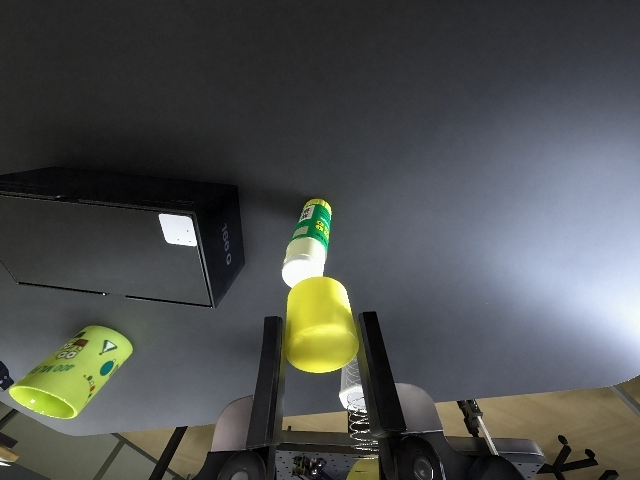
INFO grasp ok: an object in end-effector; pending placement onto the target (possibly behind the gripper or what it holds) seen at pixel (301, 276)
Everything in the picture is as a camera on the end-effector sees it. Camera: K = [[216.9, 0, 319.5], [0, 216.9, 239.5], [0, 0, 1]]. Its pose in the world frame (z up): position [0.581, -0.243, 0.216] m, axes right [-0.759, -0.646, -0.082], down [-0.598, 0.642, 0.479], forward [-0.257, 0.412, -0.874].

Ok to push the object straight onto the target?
No. Swing the object's back end 9 degrees to the left, pivoting on its leading end. Shift the object 11.8 mm to the left and 6.3 mm away from the viewer. Then guide it straight on.
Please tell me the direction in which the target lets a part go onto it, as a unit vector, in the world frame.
[0.00, 0.00, -1.00]
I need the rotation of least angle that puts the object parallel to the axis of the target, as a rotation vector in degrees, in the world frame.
[-6, 7, 0]
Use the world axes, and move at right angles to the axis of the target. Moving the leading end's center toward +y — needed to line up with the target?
Yes
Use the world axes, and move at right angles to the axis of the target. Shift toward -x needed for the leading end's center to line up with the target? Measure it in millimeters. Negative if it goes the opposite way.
-7.0
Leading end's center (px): (317, 299)
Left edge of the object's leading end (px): (287, 297)
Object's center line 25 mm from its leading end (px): (321, 343)
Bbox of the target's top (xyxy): [281, 259, 320, 291]
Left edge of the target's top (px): (281, 272)
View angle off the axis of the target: 39 degrees
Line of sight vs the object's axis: 45 degrees
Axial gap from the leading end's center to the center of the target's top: 23.8 mm
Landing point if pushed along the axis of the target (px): (321, 271)
